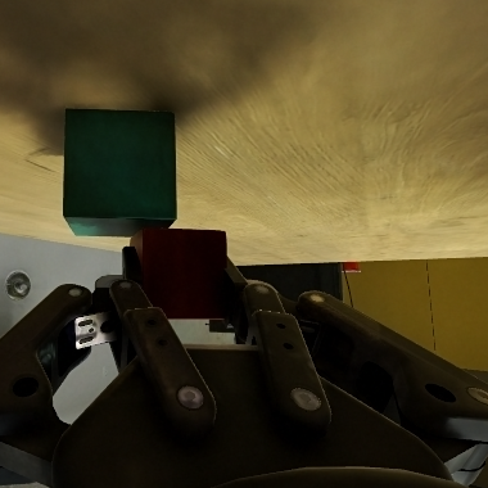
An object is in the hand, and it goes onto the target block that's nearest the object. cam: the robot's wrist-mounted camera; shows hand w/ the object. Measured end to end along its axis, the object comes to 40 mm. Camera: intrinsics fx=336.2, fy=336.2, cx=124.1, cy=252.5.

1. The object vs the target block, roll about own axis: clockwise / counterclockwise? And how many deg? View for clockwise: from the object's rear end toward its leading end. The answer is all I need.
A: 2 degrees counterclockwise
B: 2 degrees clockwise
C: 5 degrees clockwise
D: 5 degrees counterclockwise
C
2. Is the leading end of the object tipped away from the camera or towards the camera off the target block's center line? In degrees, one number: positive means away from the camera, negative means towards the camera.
-1
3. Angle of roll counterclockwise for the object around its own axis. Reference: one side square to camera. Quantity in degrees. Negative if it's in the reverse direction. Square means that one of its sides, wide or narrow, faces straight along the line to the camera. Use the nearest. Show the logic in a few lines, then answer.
Across its leading end, its midline runs from (135, 233) to (210, 236)
Square to the camera, that would run from (134, 235) to (213, 234)
So it's rolled about 16° clockwise
Answer: -16
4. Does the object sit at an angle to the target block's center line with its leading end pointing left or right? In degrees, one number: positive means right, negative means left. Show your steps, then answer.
Leading end at (173, 234)
30 mm back along its center line: (173, 295)
If it were straight, that would be at (173, 295)
The difference has a component of 0.2 px left
At about 2.07 px/mm, that's 0.2 / 2.07 = 0.1 mm
Its rear end leans asin(0.1 / 30) = 0° that way
Answer: 0
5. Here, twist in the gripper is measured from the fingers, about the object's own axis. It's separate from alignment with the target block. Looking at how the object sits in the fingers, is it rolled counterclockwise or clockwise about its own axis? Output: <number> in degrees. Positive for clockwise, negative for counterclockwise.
6
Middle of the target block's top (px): (119, 229)
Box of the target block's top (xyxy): [62, 218, 178, 237]
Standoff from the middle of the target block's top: 2.9 mm
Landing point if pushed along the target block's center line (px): (173, 228)
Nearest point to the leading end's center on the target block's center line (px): (118, 235)
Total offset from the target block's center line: 27.2 mm
